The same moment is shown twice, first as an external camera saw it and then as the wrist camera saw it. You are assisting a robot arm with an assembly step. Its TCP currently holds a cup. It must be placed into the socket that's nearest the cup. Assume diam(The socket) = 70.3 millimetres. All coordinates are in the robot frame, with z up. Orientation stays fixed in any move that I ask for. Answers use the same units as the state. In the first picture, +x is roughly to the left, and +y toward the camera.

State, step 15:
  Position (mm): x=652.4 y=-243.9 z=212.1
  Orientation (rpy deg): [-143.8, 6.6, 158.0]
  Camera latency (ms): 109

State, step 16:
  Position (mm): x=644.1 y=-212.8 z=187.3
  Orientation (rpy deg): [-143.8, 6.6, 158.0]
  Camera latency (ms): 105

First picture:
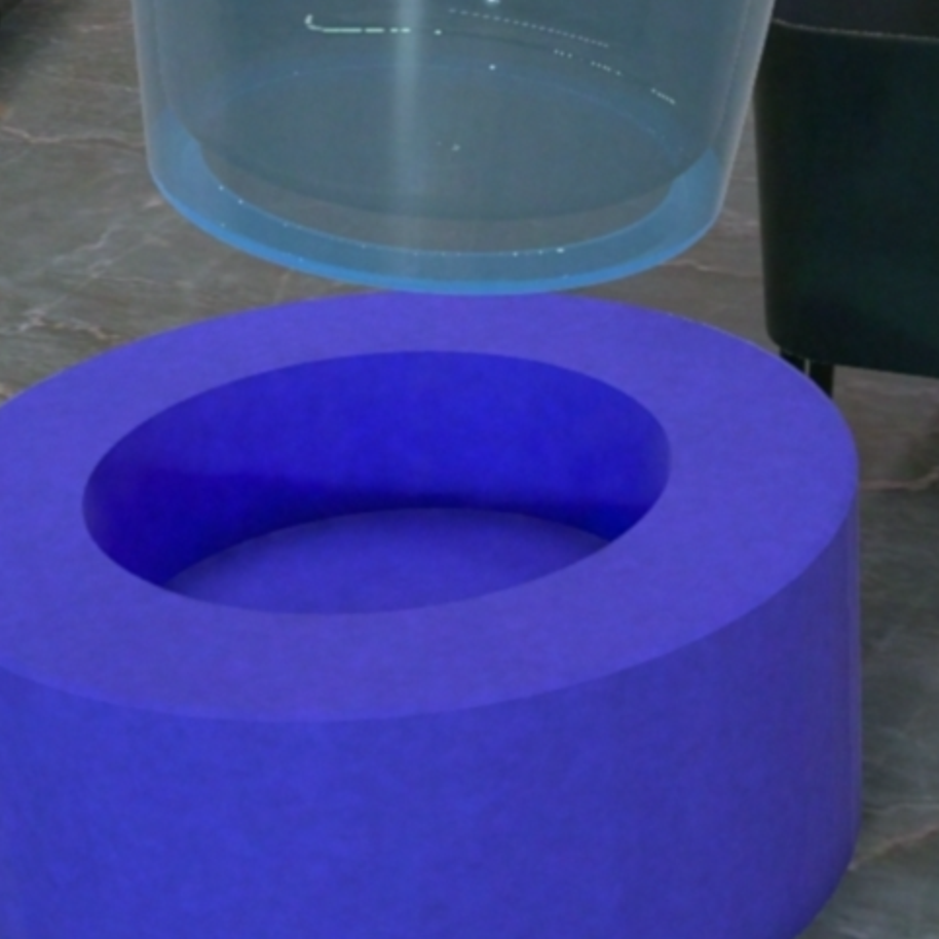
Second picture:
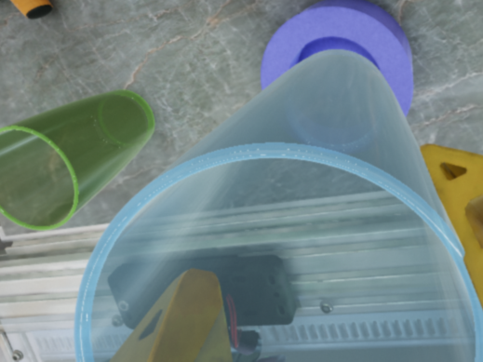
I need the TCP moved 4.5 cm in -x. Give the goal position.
x=599.1 y=-212.8 z=187.3
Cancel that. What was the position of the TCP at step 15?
x=652.4 y=-243.9 z=212.1
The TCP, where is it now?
x=644.1 y=-212.8 z=187.3
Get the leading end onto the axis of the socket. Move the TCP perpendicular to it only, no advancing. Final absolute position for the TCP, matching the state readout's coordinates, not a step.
x=654.6 y=-217.4 z=187.3
